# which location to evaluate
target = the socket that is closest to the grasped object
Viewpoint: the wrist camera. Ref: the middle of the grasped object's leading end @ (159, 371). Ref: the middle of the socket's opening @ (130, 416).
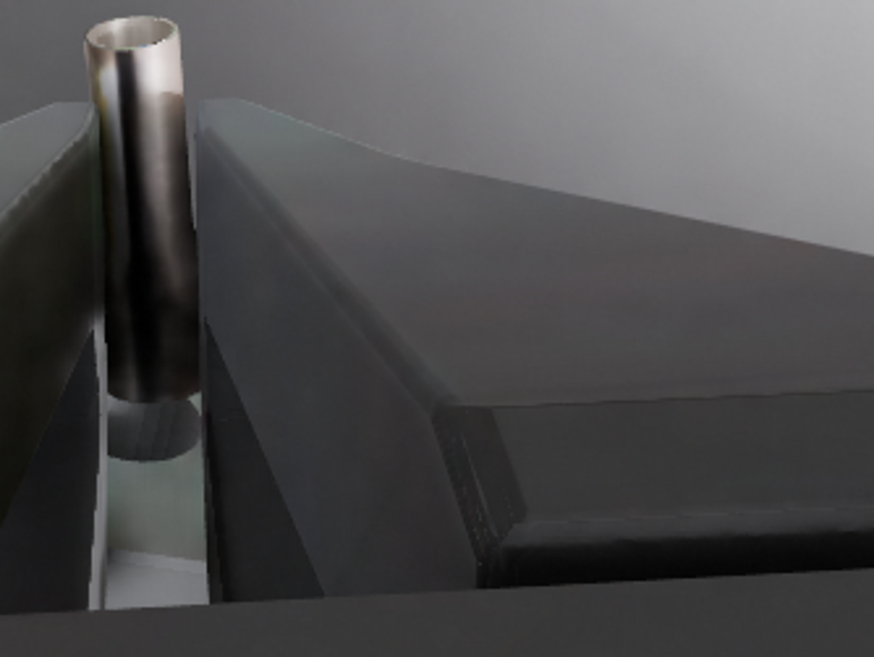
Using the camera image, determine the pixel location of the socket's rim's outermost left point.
(58, 401)
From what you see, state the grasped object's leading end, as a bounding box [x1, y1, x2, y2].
[98, 341, 219, 404]
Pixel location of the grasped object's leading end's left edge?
(99, 373)
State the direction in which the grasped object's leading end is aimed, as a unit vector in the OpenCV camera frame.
[0.04, 0.95, 0.32]
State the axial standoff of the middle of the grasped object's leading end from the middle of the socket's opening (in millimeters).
8 mm
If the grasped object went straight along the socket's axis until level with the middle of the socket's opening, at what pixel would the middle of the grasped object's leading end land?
(134, 482)
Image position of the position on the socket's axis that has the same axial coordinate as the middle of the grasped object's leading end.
(154, 309)
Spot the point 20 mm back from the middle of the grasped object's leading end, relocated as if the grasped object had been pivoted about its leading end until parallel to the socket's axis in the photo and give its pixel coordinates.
(230, 58)
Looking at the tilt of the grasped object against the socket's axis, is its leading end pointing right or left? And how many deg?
Right, 15°
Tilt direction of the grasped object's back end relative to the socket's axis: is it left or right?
Left
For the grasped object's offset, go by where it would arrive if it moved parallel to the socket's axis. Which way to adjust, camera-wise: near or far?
Far.
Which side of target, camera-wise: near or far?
Near.
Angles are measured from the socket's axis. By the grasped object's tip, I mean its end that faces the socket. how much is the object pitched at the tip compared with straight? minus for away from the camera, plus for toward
+2°
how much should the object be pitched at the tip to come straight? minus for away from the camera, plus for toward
-2°
